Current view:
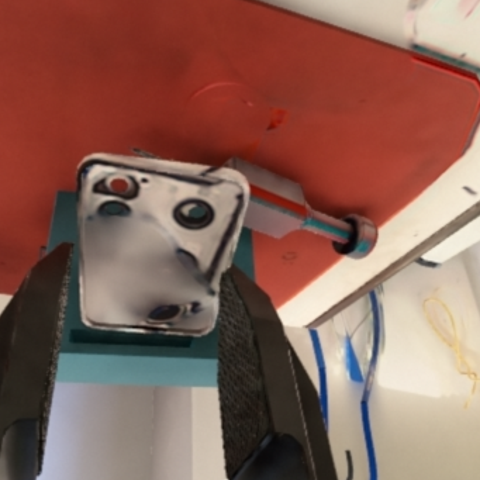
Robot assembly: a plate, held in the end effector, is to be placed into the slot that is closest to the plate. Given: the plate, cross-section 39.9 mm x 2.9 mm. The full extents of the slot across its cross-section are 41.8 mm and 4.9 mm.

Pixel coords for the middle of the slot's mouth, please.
(132, 338)

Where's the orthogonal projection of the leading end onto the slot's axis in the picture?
(133, 322)

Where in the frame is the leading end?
(147, 329)

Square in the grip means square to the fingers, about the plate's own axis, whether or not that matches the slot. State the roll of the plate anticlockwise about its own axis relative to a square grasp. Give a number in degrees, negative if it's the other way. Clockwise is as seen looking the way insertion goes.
-3

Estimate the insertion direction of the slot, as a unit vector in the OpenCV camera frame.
[-0.10, 0.51, 0.85]

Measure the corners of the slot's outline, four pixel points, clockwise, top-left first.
(70, 328), (194, 334), (194, 348), (68, 342)

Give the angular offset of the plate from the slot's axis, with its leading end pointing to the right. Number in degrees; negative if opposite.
-1

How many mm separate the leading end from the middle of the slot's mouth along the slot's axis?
14 mm

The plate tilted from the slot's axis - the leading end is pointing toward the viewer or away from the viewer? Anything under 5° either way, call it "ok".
toward

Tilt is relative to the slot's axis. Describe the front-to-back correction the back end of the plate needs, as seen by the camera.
Leaning toward the camera

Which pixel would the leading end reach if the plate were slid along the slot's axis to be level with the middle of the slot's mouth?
(145, 344)

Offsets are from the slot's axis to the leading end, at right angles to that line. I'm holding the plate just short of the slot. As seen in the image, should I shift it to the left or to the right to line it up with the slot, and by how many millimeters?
To the left, 4 mm

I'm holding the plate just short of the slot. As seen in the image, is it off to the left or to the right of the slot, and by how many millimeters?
To the right, 4 mm

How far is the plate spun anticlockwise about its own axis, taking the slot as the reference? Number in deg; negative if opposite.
-1

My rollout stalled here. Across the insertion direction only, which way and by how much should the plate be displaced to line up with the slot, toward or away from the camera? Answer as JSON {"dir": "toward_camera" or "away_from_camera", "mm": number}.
{"dir": "away_from_camera", "mm": 2}

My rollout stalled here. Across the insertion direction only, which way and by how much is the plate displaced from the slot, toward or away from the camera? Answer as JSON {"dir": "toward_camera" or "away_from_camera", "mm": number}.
{"dir": "toward_camera", "mm": 2}
